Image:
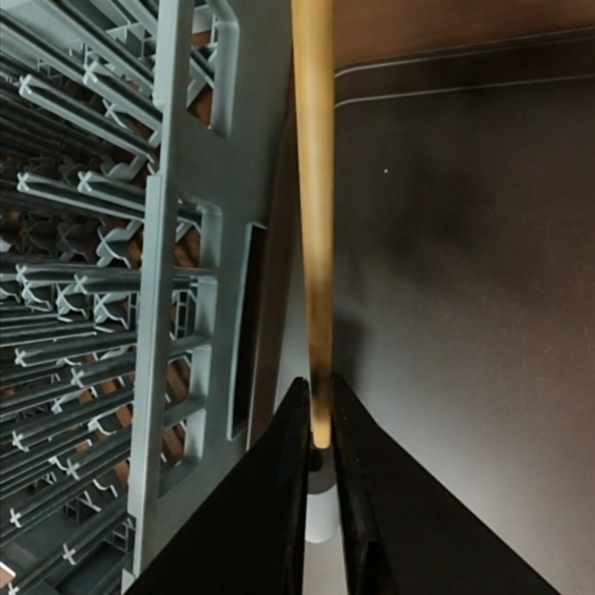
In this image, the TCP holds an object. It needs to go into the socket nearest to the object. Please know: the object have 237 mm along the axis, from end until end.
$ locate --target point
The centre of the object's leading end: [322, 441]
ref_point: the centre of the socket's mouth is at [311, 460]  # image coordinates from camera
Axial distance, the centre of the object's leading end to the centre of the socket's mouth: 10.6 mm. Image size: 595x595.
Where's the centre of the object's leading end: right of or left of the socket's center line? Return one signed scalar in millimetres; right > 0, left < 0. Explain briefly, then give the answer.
Leading end at [322, 441], socket at [311, 460]
Gap along the axis ≈ 10.6 mm
Pushed straight in, it lands at [322, 454]
Its miss has a component of 10.9 px right
Scale that way ≈ 2.24 px/mm
Offset = 10.9 / 2.24 = 4.9 mm
So: 4.9
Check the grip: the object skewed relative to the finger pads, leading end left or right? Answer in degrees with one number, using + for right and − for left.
1
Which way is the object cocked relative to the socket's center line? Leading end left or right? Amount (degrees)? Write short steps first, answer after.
Leading end at [322, 441]
50 mm back along its center line: [320, 355]
If it were straight, that would be at [319, 356]
The difference has a component of 1.2 px right
At about 3.02 px/mm, that's 1.2 / 3.02 = 0.4 mm
Its back end leans asin(0.4 / 50) = 0° that way
So: 0°
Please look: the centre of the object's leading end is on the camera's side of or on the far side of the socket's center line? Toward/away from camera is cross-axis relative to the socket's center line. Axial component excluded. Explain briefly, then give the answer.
Leading end at [322, 441], socket at [311, 460]
Gap along the axis ≈ 10.6 mm
Pushed straight in, it lands at [322, 454]
Its miss has a component of 5.6 px away from the camera
Scale that way ≈ 2.3 px/mm
Offset = 5.6 / 2.3 = 2.4 mm
So: Far side
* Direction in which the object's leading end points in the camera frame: [0.06, 0.84, 0.54]
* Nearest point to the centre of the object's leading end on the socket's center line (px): [310, 447]
